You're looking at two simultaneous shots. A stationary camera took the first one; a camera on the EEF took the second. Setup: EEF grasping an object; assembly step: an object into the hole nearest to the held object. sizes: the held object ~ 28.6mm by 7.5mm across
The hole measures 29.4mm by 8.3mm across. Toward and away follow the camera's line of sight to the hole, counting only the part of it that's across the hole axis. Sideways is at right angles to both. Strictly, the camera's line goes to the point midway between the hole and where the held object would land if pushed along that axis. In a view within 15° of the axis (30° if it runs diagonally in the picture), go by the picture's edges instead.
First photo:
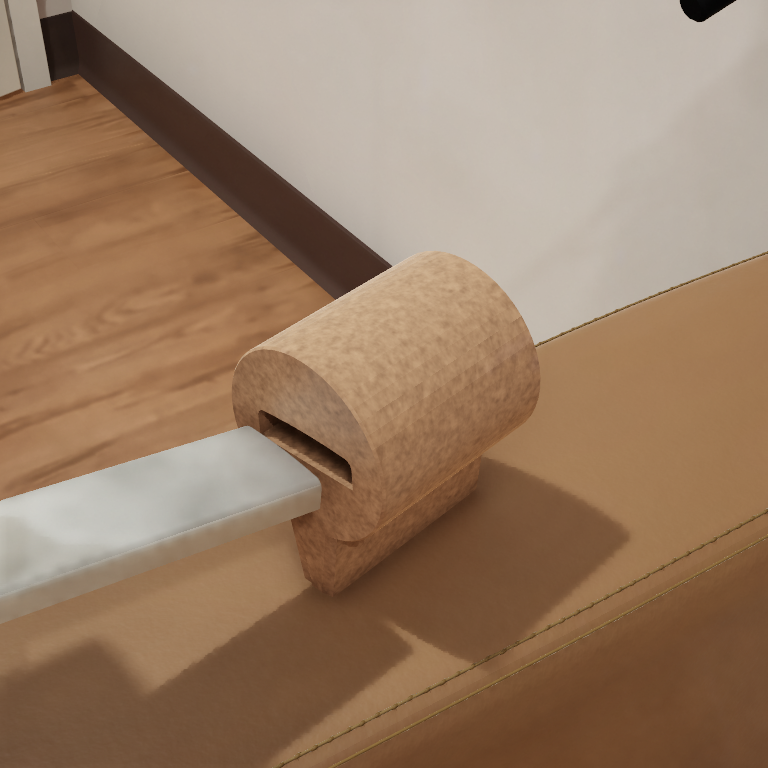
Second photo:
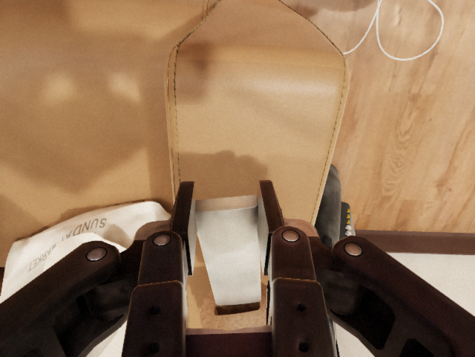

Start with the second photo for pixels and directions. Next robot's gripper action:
Tilt the object's rear end 4 degrees left and 13 degrees away from the camera, pivoting on its leading end. Move the object 2.5 mm left and 2.0 mm toward the camera. Then guide it straight in.

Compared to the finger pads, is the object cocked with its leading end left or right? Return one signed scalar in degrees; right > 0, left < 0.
6

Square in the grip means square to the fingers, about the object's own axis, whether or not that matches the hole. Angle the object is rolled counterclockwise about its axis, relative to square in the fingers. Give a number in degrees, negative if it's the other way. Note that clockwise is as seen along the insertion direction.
1
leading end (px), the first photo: (283, 463)
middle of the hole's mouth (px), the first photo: (304, 447)
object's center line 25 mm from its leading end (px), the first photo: (185, 495)
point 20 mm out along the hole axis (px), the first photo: (235, 492)
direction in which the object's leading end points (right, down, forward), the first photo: [0.77, -0.23, 0.60]
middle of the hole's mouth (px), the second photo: (236, 307)
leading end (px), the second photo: (238, 298)
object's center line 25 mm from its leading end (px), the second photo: (235, 279)
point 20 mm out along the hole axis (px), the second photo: (230, 287)
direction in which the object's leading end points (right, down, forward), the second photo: [0.07, 0.72, 0.69]
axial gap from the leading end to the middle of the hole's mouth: 4.8 mm
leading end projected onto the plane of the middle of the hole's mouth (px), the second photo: (239, 303)
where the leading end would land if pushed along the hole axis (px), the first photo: (298, 452)

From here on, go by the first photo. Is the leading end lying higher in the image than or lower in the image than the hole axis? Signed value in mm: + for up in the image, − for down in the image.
-0.4

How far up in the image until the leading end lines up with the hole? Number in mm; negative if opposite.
0.4
